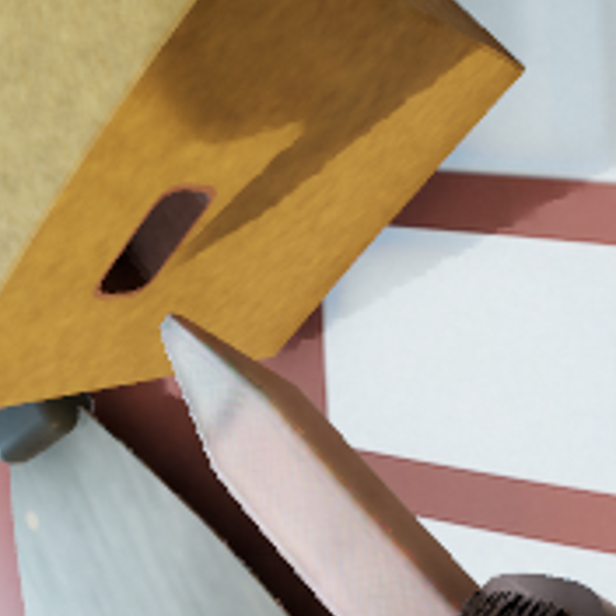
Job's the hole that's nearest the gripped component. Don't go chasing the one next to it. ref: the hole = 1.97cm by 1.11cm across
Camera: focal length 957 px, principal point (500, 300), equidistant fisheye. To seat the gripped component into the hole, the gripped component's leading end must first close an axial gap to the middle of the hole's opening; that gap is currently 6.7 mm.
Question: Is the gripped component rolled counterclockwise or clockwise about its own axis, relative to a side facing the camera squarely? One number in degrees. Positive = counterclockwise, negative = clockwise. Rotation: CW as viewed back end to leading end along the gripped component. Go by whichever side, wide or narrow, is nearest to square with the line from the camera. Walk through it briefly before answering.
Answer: Across its leading end, its midline runs from (160, 329) to (173, 308)
Square to the camera, that would run from (155, 328) to (177, 310)
So it's rolled about 35° counterclockwise
Final answer: +35
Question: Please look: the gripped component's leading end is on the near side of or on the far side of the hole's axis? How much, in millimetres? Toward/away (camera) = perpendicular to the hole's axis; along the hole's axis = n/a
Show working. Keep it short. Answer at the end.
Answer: Leading end at (166, 319), hole at (154, 243)
Gap along the axis ≈ 6.7 mm
Pushed straight in, it lands at (141, 285)
Its miss has a component of 25.8 px to the far side
Scale that way ≈ 3.19 px/mm
Offset = 25.8 / 3.19 = 8.1 mm
Final answer: 8.1 mm to the far side
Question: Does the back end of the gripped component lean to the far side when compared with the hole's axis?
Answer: no
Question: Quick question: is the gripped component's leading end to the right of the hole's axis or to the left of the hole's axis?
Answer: left
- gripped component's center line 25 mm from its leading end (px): (270, 447)
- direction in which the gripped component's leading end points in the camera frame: [-0.68, -0.67, 0.29]
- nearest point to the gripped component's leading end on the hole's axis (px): (180, 277)
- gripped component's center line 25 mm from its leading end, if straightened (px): (271, 453)
